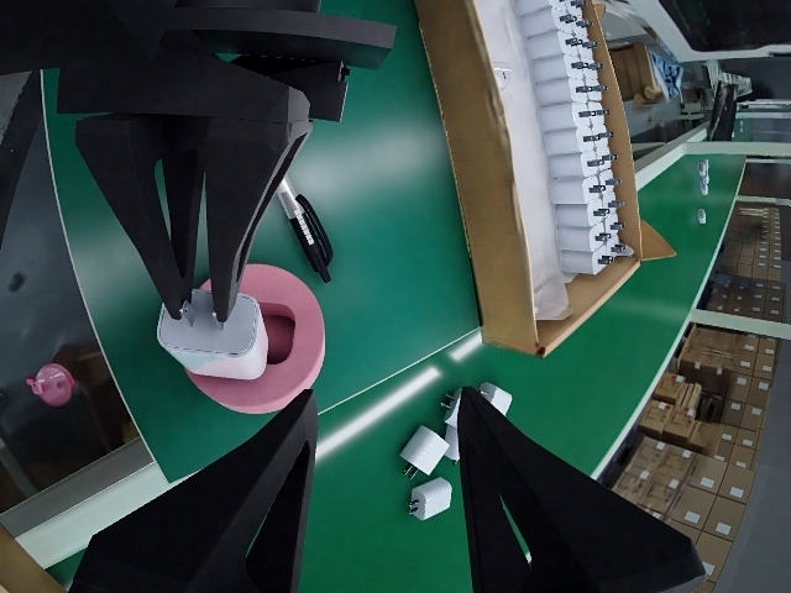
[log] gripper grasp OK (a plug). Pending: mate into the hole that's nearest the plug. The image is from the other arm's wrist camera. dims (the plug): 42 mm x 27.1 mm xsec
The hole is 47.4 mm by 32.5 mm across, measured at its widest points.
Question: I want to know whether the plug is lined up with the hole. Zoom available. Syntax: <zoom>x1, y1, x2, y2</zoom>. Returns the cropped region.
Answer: <zoom>60, 230, 320, 490</zoom>
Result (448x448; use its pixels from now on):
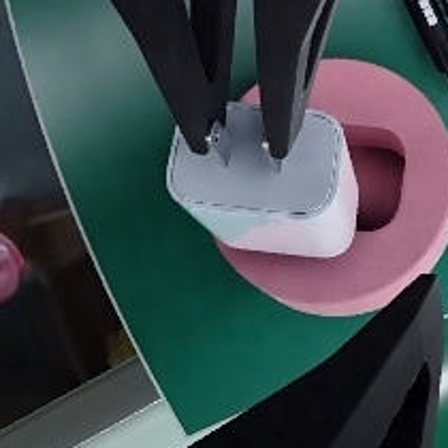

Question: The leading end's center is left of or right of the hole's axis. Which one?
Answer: left

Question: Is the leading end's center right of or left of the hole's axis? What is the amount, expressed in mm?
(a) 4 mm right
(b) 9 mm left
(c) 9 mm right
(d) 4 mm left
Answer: b
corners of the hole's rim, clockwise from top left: (260, 116), (409, 130), (396, 234), (239, 217)
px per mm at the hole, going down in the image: 3.2

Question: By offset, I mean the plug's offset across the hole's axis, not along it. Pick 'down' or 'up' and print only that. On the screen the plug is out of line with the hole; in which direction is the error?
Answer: down

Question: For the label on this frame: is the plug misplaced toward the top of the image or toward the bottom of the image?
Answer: Bottom

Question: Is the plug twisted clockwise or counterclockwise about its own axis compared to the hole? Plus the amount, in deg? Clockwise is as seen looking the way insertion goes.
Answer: 2° counterclockwise

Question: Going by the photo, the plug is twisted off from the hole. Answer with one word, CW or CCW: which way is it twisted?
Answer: CCW
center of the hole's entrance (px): (324, 173)

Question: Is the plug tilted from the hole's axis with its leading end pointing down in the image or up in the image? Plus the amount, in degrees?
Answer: 2° up
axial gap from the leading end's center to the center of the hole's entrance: 4 mm

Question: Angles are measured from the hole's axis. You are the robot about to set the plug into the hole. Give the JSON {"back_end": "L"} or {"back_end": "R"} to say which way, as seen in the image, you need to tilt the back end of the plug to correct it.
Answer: {"back_end": "L"}

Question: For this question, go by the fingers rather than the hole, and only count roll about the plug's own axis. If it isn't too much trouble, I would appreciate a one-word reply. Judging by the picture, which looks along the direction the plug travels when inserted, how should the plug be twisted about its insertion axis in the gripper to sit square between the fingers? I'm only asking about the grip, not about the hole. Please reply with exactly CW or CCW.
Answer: CW
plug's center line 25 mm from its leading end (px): (267, 180)
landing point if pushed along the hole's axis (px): (288, 211)
